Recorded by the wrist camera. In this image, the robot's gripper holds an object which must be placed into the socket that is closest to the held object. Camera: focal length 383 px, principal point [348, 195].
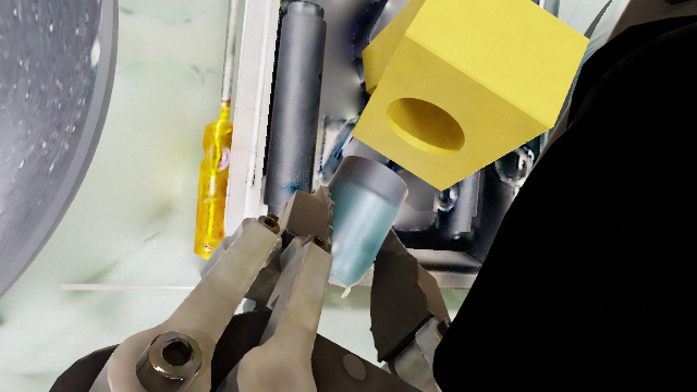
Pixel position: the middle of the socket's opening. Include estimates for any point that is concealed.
[423, 128]
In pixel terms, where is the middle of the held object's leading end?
[375, 176]
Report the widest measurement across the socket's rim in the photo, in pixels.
85 px
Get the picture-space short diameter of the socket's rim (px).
47 px
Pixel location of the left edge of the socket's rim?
[386, 107]
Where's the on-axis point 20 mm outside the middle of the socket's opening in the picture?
[402, 166]
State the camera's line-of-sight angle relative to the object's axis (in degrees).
69°
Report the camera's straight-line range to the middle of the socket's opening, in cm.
16.5 cm
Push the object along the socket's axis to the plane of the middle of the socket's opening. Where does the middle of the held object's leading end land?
[404, 125]
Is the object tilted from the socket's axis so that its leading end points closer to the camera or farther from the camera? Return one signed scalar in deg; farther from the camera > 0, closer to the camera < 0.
-1
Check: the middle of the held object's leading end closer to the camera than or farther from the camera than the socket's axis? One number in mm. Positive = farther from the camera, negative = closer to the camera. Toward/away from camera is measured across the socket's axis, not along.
5.2
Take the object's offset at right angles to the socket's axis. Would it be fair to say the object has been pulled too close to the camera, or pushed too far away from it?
pushed
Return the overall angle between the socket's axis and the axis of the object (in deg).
2°
